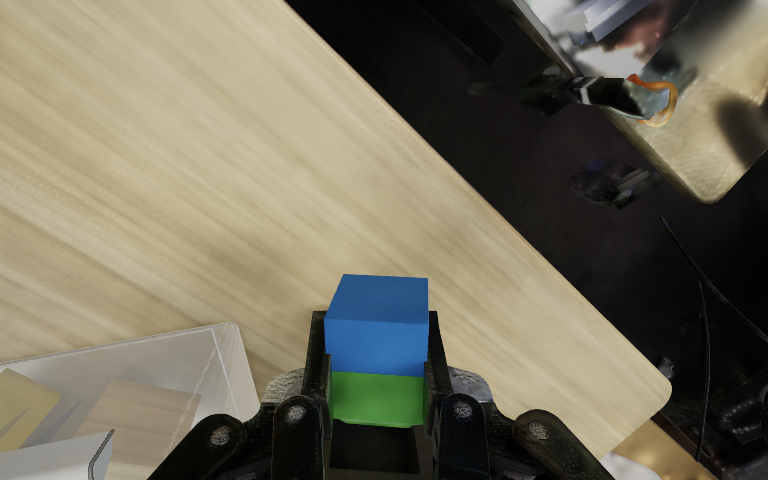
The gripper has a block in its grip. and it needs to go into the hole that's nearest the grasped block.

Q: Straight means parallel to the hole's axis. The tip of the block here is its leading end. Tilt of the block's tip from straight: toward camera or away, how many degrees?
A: Away, 2°

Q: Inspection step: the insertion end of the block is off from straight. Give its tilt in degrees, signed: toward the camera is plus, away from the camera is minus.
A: -2°

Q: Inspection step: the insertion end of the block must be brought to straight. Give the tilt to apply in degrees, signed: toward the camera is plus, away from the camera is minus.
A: 2°

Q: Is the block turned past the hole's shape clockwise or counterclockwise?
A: clockwise

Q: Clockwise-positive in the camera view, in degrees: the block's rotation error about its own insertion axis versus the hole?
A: 8°

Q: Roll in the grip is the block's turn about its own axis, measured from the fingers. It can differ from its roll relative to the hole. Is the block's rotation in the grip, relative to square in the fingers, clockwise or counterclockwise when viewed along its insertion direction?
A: Clockwise

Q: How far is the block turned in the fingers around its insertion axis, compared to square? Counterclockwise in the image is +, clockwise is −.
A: -7°

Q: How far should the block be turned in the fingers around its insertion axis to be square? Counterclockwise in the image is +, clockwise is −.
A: 7°

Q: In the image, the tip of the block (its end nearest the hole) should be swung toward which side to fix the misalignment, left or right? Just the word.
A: left

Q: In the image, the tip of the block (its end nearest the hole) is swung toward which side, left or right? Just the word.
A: right
